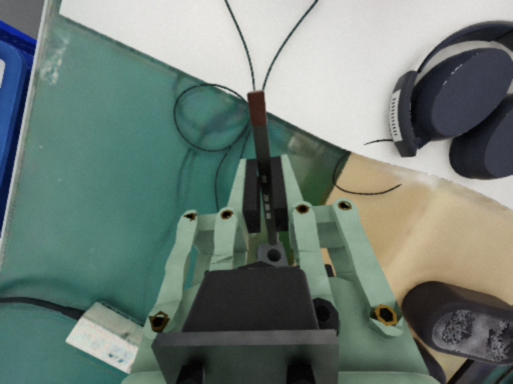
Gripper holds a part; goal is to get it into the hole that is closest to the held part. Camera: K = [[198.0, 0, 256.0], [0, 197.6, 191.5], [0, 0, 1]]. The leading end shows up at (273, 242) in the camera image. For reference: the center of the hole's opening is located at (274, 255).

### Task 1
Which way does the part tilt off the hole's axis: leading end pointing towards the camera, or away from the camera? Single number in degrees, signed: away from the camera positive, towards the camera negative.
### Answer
-4.3

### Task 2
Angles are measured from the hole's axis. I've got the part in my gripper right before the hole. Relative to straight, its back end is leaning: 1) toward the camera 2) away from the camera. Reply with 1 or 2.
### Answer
2

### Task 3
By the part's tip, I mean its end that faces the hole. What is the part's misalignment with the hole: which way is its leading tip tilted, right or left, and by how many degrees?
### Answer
Right, 12.8 degrees

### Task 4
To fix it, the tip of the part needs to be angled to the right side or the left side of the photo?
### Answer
It needs to be angled to the left side.

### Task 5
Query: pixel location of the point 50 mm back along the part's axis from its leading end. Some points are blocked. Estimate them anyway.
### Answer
(268, 202)

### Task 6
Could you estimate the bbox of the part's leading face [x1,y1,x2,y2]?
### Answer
[268, 238, 278, 246]

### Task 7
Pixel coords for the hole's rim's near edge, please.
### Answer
(272, 261)

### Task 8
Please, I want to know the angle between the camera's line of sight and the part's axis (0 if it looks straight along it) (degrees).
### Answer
42.1 deg

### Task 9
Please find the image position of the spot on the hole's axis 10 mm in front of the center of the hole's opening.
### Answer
(275, 249)

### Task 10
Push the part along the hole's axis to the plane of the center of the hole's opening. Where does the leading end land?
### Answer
(270, 255)
